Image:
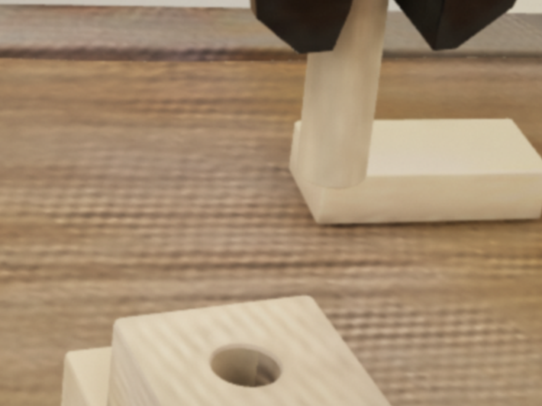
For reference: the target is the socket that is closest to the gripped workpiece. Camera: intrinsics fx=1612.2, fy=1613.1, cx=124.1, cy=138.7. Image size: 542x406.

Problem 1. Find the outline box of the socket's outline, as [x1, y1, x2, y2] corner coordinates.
[210, 342, 281, 384]
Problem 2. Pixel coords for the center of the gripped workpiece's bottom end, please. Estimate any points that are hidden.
(331,172)
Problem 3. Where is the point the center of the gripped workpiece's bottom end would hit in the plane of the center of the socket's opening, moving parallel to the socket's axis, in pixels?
(306,338)
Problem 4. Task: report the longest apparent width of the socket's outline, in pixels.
71 px
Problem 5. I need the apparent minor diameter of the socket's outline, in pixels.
41 px
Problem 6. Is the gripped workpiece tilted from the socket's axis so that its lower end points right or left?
Right
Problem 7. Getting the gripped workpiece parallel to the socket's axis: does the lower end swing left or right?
Left
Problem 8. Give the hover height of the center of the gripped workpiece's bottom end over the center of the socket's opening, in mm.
26 mm
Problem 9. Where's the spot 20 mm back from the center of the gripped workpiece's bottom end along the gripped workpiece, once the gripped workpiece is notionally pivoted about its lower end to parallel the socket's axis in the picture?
(351,33)
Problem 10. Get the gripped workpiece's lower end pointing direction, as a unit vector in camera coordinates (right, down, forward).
[-0.04, 0.89, 0.46]
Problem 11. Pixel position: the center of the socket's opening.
(246,363)
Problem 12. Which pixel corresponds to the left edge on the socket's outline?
(210,357)
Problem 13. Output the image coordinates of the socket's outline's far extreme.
(249,343)
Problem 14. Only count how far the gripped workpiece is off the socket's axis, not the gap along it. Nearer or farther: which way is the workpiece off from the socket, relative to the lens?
Farther
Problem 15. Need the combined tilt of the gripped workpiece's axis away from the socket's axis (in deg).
2°
